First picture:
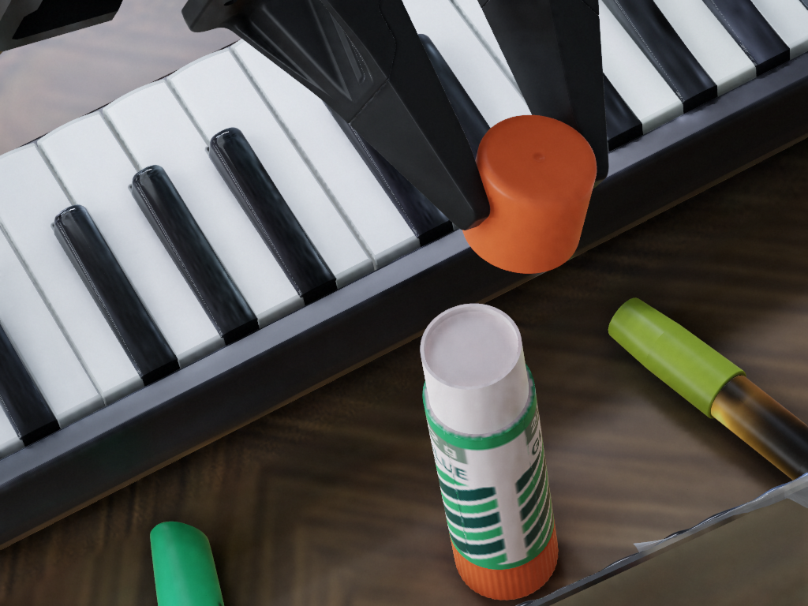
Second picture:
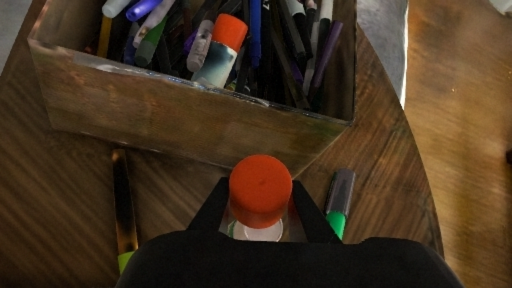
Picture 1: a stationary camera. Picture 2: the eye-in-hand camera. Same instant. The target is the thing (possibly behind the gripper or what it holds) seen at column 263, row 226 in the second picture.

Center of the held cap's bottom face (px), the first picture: (520, 227)
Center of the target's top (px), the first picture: (470, 346)
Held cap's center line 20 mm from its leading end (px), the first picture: (535, 166)
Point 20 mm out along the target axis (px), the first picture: (462, 296)
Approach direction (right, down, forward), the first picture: [0.11, 0.55, 0.83]
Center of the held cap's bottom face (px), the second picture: (258, 200)
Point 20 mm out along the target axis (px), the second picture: (276, 217)
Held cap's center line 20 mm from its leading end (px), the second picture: (260, 184)
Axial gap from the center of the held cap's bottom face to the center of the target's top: 37 mm
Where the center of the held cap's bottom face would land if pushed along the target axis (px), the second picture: (236, 219)
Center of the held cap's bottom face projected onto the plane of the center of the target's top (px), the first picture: (533, 321)

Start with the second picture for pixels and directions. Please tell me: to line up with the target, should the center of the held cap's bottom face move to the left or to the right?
Right

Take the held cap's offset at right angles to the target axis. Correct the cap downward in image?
Yes

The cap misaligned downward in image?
No

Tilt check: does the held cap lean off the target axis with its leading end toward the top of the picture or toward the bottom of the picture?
Down

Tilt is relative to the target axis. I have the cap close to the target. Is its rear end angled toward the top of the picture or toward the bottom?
Top

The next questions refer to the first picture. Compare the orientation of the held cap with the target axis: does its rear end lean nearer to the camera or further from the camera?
Further

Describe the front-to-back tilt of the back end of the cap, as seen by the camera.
Leaning away from the camera
